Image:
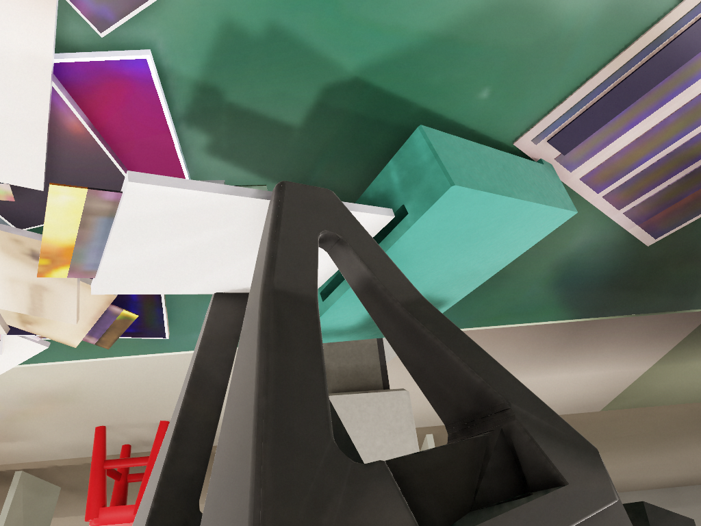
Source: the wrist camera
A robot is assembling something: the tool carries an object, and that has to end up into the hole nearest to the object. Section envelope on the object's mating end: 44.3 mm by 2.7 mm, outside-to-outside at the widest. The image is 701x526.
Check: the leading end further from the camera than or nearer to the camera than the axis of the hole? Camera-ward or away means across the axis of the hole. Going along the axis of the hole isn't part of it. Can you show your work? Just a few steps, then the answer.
Leading end at (348, 255), hole at (359, 257)
Gap along the axis ≈ 1.5 mm
Pushed straight in, it lands at (352, 255)
Its miss has a component of 6.4 px further from the camera
Scale that way ≈ 2.14 px/mm
Offset = 6.4 / 2.14 = 3.0 mm
Final answer: Further
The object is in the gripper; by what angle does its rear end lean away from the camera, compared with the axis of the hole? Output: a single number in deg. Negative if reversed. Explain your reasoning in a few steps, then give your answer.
Leading end at (348, 255)
50 mm back along its center line: (172, 245)
If it were straight, that would be at (173, 245)
The difference has a component of 0.7 px further from the camera
At about 1.36 px/mm, that's 0.7 / 1.36 = 0.5 mm
Its rear end leans asin(0.5 / 50) = 1° that way, so its leading end points nearer to the camera
Final answer: 1
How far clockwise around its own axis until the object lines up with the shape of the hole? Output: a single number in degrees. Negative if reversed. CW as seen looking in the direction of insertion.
-4
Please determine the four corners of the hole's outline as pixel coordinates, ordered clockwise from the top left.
(403, 203), (408, 213), (322, 302), (319, 293)
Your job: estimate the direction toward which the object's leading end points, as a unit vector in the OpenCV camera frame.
[0.79, 0.04, 0.61]
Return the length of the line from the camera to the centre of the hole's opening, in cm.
13.2 cm
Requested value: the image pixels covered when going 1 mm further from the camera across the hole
2.2
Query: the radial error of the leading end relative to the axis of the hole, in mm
3.1
